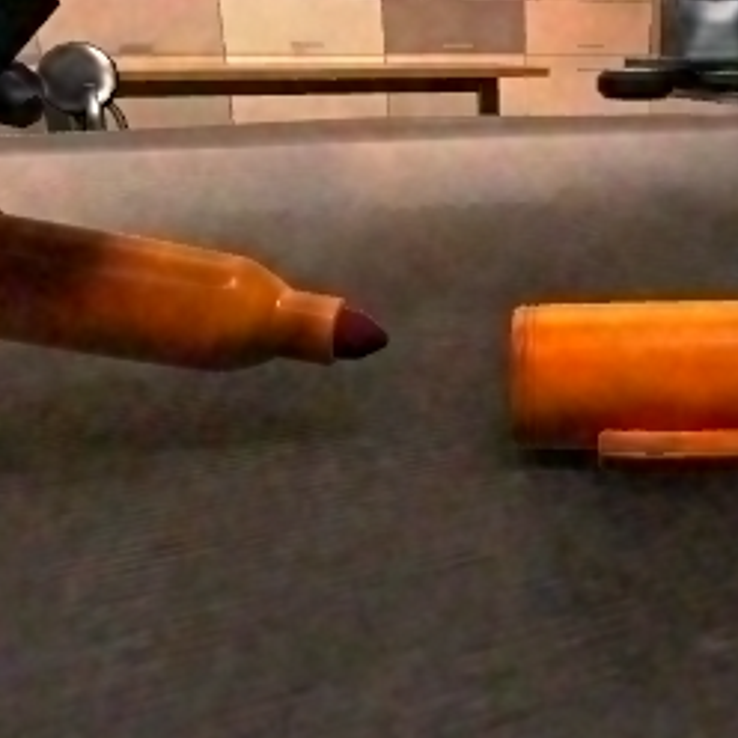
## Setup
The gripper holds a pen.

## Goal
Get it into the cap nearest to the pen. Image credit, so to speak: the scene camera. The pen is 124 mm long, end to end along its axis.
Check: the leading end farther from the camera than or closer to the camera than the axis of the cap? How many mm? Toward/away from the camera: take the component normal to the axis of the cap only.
Hard to tell from this view: probably between 2.0 mm closer and 12.0 mm farther. I'd look again from closer, or from another side.
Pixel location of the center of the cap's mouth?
(516, 376)
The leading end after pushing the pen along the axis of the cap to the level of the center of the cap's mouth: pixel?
(516, 339)
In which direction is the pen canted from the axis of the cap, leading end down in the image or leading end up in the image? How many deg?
Down, 10.3°
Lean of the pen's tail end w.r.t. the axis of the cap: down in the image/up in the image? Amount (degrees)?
Up, 10.3°
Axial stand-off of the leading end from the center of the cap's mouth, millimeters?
12.0 mm
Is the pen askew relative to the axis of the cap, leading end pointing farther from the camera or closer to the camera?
Farther
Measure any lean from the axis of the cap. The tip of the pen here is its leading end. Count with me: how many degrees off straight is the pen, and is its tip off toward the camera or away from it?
4.4 degrees, away from the camera.
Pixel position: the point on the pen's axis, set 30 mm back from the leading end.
(56, 285)
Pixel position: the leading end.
(388, 341)
